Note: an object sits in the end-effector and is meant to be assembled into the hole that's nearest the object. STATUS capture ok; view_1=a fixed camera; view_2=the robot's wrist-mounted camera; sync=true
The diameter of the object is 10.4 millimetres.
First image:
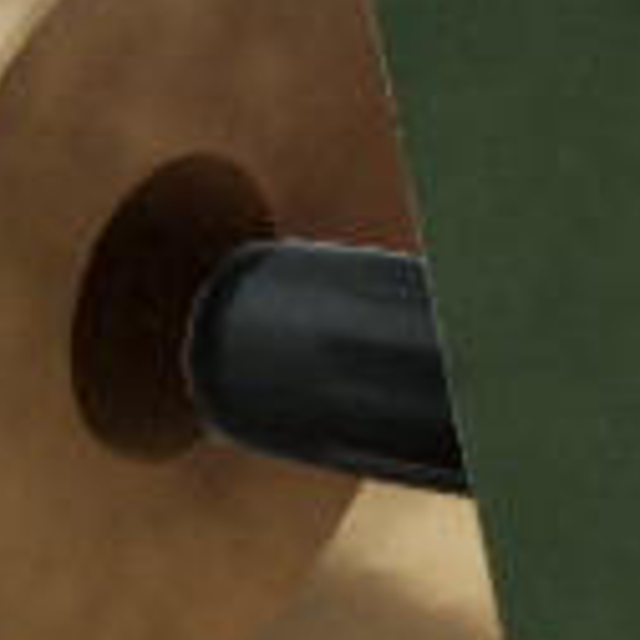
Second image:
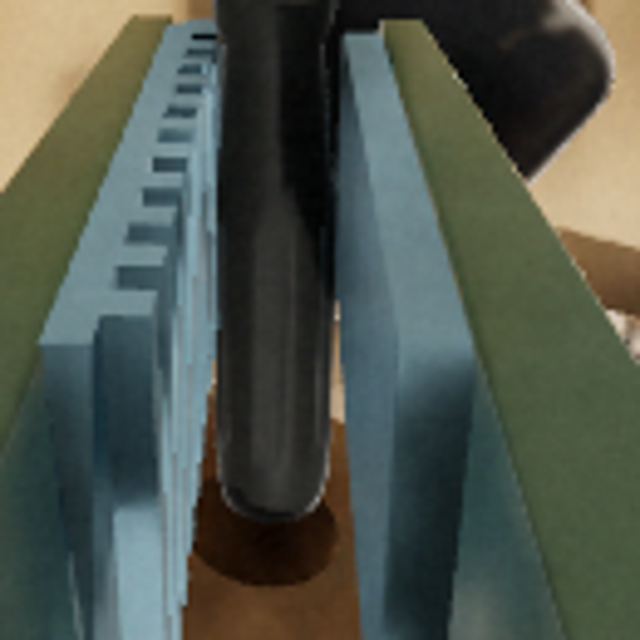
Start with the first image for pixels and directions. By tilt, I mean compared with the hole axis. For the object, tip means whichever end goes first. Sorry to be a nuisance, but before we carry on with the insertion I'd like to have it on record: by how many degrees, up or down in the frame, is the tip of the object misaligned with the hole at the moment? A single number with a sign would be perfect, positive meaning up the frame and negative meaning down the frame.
-7°
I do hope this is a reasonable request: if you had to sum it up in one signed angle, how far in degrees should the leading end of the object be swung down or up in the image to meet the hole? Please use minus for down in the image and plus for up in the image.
+7°
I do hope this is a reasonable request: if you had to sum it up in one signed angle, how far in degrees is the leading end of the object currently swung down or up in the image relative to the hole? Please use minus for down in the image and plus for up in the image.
-7°
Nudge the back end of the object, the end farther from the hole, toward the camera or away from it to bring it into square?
Toward the camera
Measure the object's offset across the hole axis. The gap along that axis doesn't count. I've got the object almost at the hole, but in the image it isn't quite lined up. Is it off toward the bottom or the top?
bottom
